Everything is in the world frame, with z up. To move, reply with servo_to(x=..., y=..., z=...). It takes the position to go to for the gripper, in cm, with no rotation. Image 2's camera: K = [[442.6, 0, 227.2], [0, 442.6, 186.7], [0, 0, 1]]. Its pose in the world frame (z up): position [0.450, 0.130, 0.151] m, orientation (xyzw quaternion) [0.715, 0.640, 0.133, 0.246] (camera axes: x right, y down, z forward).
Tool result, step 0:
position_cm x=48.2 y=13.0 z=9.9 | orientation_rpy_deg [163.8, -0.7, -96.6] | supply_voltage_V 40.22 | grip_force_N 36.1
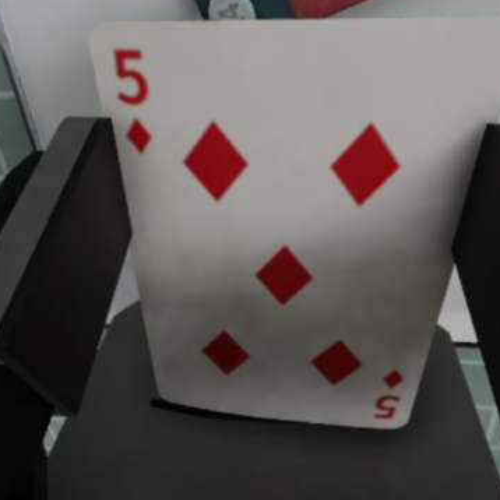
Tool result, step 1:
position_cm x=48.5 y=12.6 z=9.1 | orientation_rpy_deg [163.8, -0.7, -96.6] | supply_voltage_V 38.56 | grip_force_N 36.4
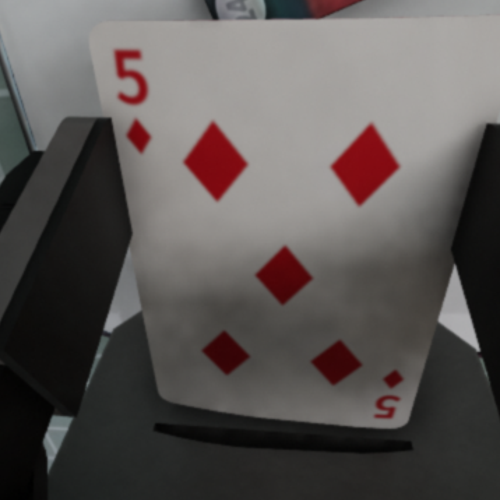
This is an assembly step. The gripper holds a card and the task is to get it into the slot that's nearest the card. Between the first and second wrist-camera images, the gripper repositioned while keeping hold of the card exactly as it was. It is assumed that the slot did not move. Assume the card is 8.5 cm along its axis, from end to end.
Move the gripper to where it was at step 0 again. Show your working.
Now at x=48.5 y=12.6 z=9.1
Move by x=-0.3 y=0.4 z=0.8
x: 48.5 - 0.3 = 48.2
y: 12.6 + 0.4 = 13.0
z: 9.1 + 0.8 = 9.9
So: servo_to(x=48.2, y=13.0, z=9.9)
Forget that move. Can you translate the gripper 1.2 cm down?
servo_to(x=48.5, y=12.6, z=7.9)
